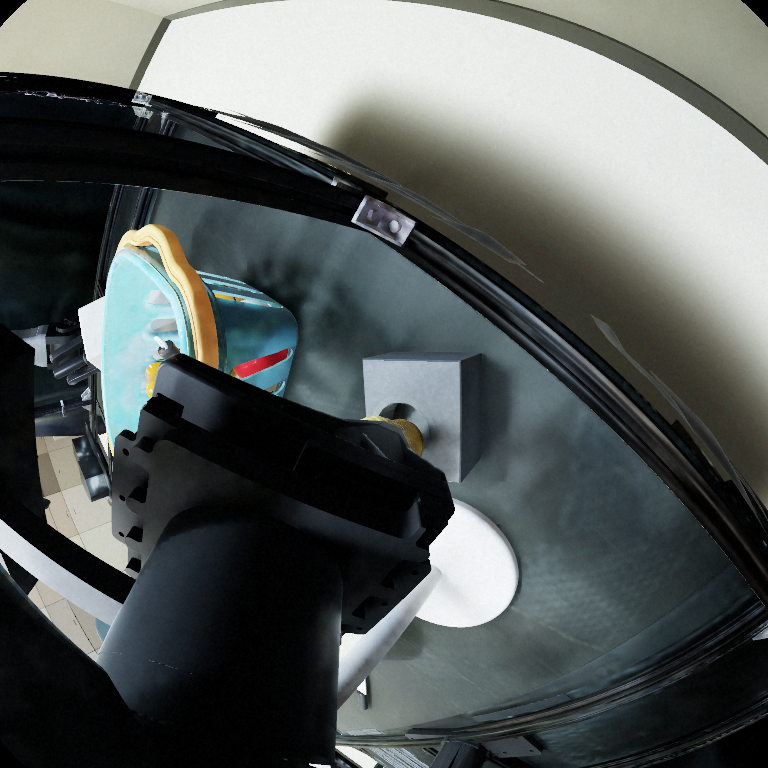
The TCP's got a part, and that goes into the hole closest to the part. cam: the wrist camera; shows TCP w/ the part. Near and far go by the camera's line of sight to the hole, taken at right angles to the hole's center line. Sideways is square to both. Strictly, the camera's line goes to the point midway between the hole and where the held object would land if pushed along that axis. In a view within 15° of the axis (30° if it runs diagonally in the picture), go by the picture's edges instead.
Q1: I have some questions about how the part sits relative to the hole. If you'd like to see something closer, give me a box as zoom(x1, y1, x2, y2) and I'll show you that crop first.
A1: zoom(360, 390, 480, 510)
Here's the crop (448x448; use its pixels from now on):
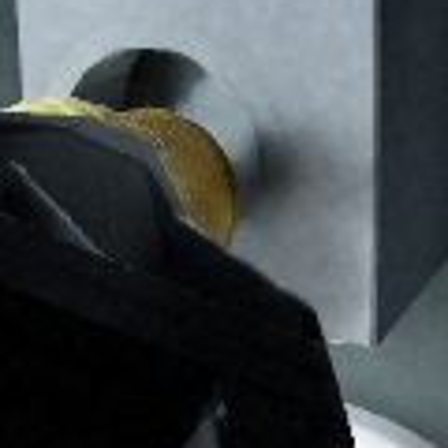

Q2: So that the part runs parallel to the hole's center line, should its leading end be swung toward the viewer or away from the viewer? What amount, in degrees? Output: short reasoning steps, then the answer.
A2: Leading end at (179,190)
10 mm back along its center line: (139,203)
If it were straight, that would be at (149,210)
The difference has a component of 5.0 px away from the viewer
At about 5.17 px/mm, that's 5.0 / 5.17 = 1.0 mm
Its tail end leans asin(1.0 / 10) = 6° that way, so its leading end points toward the viewer
Final answer: 6° away

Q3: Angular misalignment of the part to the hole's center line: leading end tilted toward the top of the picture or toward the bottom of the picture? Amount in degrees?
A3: 11° down

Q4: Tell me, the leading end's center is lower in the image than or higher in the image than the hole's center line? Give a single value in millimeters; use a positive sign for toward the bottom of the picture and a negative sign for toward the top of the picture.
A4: 6.7

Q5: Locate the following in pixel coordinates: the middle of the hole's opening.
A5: (157,156)

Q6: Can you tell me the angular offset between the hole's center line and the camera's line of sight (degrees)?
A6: 34

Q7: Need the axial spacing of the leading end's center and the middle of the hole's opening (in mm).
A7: 2.6

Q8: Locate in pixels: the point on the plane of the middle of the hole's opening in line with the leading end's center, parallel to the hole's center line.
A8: (186,186)
